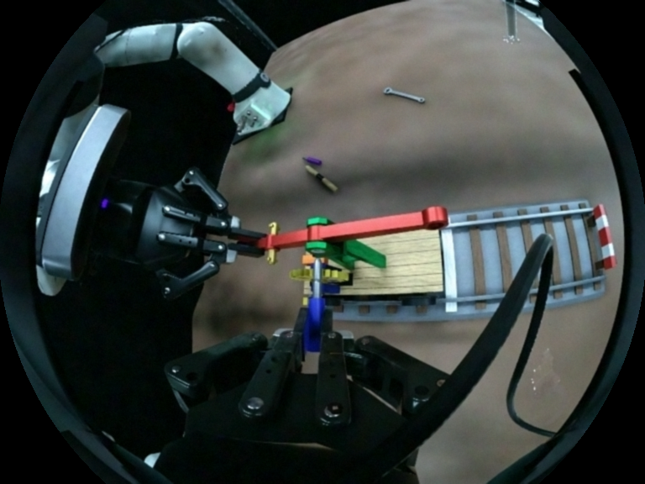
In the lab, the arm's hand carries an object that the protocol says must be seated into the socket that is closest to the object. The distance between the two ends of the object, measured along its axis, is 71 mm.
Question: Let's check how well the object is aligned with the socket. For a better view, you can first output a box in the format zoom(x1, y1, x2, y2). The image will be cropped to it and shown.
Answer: zoom(280, 220, 380, 320)
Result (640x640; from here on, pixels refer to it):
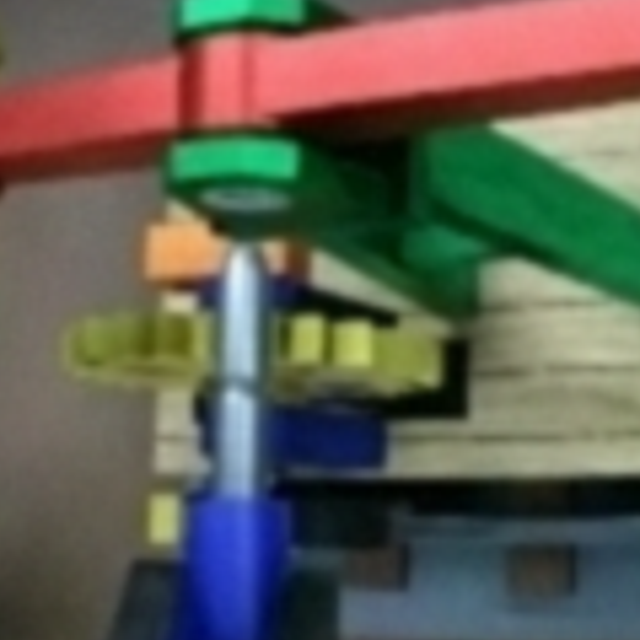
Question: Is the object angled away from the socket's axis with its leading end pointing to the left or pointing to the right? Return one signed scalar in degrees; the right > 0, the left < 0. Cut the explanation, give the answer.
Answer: -1
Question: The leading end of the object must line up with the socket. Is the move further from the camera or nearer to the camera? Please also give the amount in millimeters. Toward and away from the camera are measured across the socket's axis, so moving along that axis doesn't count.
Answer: Unclear from this view: somewhere between 2 mm further and 15 mm further. A closer look or another angle would help.
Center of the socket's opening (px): x=246, y=198
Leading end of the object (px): x=245, y=248
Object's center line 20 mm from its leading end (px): x=241, y=408
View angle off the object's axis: 74°
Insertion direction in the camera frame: [0.04, -0.96, 0.27]
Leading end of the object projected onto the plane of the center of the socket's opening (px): x=248, y=183
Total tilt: 5°
